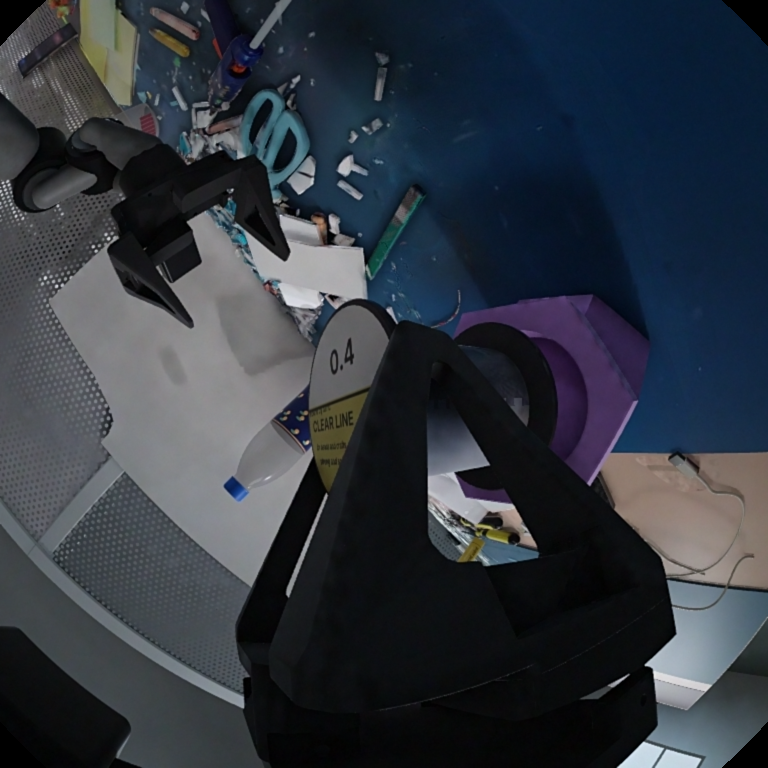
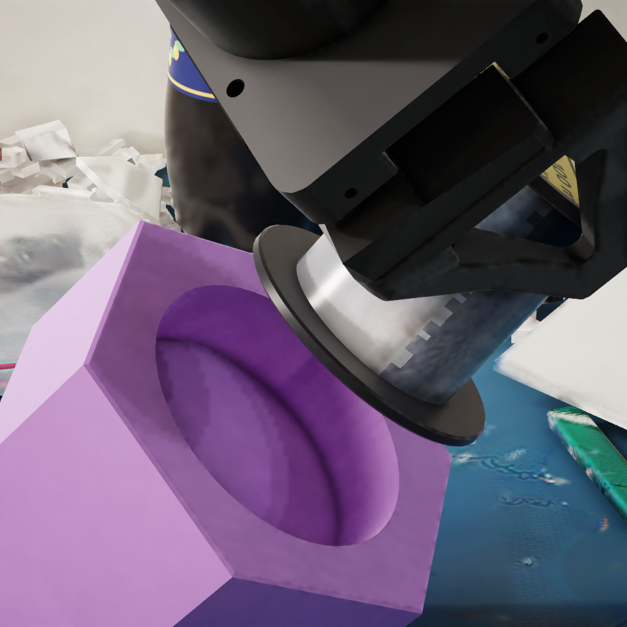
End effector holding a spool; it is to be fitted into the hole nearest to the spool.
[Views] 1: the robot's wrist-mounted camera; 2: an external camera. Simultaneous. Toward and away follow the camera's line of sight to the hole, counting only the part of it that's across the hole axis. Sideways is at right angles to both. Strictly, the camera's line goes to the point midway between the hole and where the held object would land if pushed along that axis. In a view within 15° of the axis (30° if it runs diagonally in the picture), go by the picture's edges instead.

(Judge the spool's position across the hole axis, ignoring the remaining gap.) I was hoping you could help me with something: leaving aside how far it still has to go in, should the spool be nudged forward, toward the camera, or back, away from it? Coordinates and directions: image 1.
back

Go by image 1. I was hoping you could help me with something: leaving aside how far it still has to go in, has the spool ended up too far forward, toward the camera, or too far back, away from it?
forward

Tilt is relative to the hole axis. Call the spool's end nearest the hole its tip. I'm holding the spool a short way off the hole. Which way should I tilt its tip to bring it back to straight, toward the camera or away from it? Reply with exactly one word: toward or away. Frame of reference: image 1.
away

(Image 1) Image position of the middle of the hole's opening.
(515, 404)

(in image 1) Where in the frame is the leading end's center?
(487, 406)

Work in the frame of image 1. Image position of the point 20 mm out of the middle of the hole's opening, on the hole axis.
(498, 405)

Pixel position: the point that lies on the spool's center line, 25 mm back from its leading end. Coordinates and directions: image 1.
(440, 408)

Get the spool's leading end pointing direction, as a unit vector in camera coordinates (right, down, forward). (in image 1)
[0.86, 0.02, 0.52]

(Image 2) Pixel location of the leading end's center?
(366, 338)

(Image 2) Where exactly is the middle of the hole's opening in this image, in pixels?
(280, 412)

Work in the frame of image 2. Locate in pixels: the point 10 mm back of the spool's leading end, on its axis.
(394, 308)

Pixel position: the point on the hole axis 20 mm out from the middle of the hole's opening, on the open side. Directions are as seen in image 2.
(333, 366)

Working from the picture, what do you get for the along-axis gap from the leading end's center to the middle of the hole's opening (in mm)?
32

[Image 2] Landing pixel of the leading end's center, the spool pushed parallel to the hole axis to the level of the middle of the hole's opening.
(279, 414)

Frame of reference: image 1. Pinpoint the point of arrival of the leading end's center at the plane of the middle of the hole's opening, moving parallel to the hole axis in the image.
(517, 405)
